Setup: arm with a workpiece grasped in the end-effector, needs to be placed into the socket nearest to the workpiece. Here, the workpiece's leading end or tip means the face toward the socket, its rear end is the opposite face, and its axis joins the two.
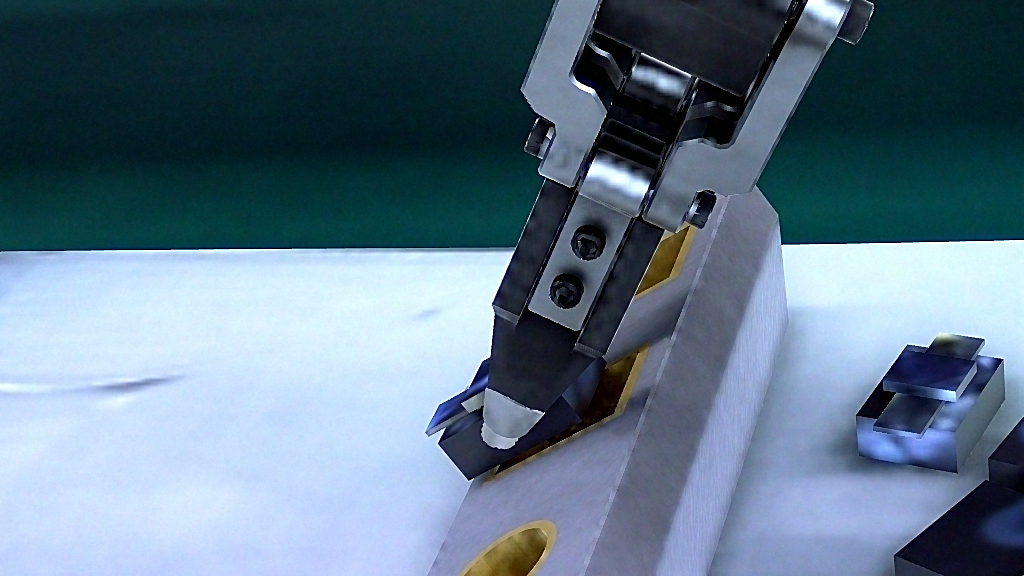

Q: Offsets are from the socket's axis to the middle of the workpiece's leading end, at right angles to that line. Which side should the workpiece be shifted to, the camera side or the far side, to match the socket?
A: The camera side, 1.6 mm.
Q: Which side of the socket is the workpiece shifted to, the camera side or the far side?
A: The far side, 1.6 mm.
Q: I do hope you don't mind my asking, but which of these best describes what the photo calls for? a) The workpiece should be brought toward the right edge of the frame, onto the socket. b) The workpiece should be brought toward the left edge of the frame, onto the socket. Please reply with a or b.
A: a
